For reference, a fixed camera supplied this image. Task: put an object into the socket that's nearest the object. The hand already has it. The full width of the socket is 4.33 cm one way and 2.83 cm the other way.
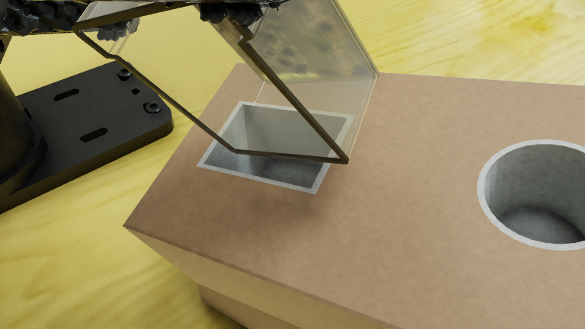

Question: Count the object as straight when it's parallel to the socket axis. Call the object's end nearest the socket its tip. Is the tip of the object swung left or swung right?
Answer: It's swung right.
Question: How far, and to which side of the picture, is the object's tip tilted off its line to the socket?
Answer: 13° to the right
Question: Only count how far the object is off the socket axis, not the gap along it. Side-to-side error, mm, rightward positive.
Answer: 11.9 mm
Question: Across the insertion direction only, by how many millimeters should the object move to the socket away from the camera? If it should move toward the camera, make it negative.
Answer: +11.6 mm
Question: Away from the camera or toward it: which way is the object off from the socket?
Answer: toward
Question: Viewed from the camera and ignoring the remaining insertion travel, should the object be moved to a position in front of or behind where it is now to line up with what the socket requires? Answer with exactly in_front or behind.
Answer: behind
